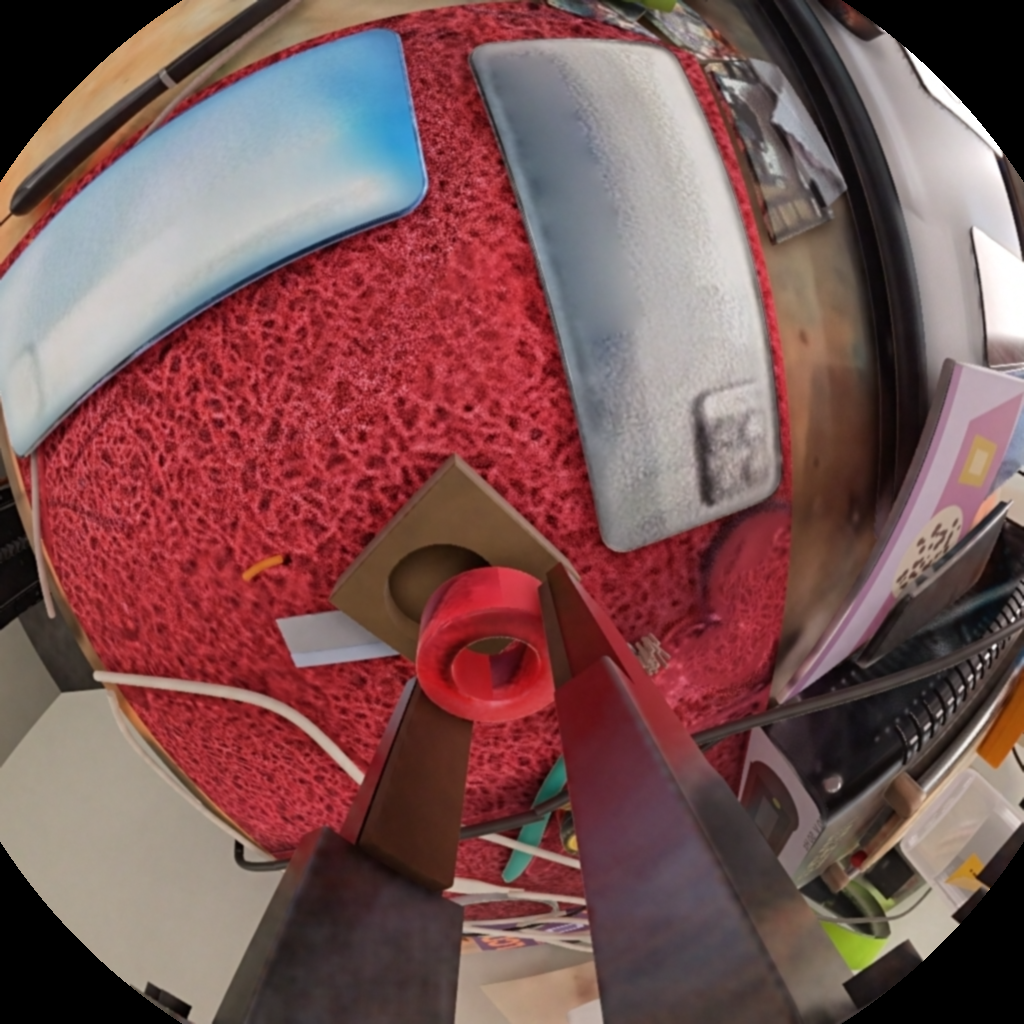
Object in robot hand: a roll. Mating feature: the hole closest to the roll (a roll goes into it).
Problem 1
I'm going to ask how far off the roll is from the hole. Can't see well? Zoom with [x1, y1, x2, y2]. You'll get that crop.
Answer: [350, 380, 710, 740]
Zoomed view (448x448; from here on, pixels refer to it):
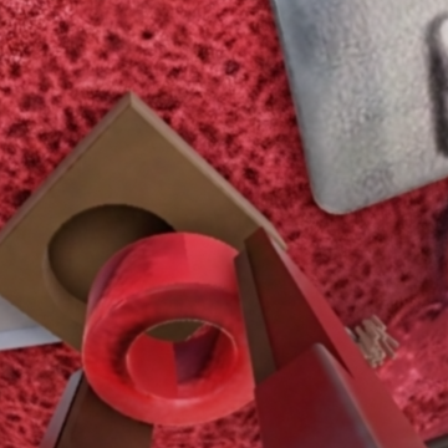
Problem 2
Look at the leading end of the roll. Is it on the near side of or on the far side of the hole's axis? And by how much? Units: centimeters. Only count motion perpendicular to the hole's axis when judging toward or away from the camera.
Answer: 0.31 cm to the near side
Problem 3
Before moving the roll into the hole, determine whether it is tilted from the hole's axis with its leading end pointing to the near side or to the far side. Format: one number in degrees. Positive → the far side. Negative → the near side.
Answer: -4
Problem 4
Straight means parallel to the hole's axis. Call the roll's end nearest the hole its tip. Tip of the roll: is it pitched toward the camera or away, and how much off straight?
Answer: Toward, 4°
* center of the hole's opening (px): [116, 272]
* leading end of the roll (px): [176, 306]
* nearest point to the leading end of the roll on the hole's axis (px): [117, 326]
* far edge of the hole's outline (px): [124, 332]
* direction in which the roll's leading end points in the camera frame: [-0.11, -0.37, 0.92]
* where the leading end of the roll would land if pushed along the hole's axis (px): [165, 254]
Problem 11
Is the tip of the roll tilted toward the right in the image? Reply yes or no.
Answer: yes
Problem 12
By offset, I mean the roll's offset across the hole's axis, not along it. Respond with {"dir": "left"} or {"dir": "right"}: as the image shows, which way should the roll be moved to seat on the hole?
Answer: {"dir": "left"}
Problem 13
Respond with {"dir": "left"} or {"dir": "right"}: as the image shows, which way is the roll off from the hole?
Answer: {"dir": "right"}
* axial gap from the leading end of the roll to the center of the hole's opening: 2.00 cm
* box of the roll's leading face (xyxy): [89, 230, 262, 368]
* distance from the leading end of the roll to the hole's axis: 1.13 cm
